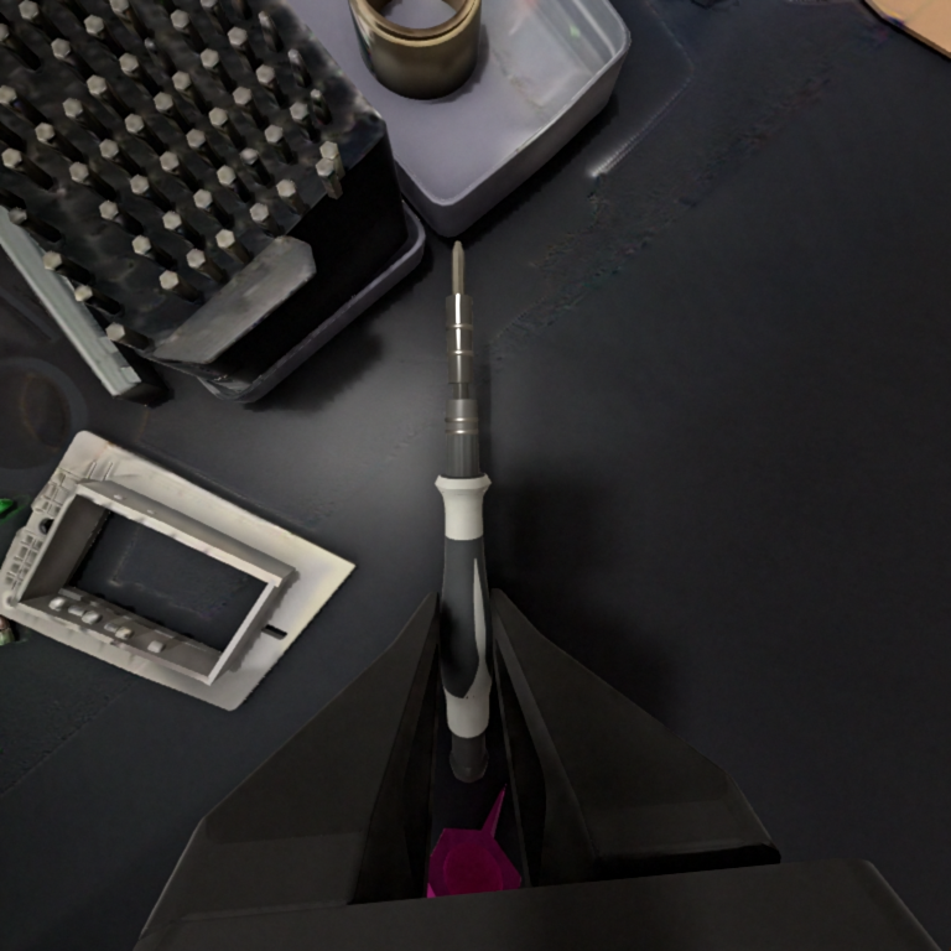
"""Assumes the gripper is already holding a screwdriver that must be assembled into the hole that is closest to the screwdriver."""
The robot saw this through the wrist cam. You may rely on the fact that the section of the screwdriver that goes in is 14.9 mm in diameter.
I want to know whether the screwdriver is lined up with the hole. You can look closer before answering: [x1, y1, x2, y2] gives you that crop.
[240, 531, 660, 951]
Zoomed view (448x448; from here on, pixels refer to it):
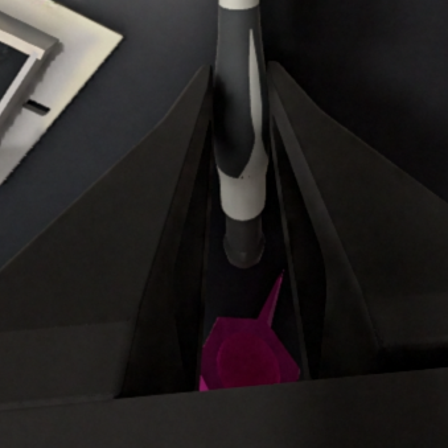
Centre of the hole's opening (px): (248, 366)
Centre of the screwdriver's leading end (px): (244, 248)
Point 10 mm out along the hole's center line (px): (257, 328)
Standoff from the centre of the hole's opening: 13 mm
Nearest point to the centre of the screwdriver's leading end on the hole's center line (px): (259, 318)
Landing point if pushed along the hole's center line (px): (235, 288)
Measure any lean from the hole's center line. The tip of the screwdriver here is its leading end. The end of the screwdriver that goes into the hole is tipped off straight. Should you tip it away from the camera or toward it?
toward
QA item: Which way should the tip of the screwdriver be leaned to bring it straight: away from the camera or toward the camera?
The tip should be leaned 14.9° toward the camera.
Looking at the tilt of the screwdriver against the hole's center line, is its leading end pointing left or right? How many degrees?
11.1° right
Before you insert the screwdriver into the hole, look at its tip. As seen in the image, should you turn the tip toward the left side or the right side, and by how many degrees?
The left side, 11.1 degrees
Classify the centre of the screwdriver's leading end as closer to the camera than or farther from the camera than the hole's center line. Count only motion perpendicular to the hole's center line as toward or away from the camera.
Farther
